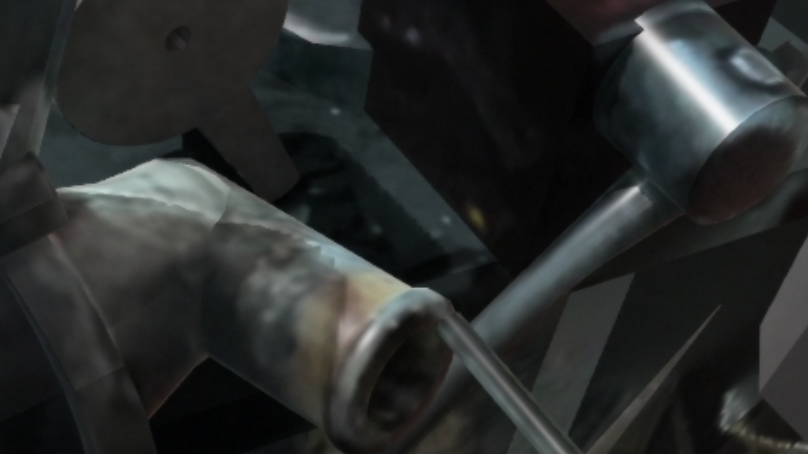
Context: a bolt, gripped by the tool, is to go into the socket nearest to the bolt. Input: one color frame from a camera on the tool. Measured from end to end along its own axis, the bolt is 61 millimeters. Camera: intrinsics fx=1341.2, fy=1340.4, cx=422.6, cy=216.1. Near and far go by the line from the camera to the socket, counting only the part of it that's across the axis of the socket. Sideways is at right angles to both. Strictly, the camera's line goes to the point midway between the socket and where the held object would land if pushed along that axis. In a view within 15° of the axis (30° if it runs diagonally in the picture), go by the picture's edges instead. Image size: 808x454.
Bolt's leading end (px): (447, 322)
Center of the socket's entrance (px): (178, 38)
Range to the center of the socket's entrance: 23.3 cm
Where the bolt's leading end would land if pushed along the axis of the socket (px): (183, 43)
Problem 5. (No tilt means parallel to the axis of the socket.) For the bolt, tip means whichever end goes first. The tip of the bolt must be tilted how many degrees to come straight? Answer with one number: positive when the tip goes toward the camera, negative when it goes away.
+14°
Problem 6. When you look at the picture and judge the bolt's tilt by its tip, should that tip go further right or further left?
The tip should go further left.
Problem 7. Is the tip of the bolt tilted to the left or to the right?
The tip is tilted to the right.
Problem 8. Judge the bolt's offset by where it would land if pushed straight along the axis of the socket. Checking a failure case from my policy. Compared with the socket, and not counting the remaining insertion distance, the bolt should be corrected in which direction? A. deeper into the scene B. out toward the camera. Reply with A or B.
B
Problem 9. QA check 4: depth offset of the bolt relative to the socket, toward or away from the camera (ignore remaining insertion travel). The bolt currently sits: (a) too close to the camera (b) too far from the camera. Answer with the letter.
b
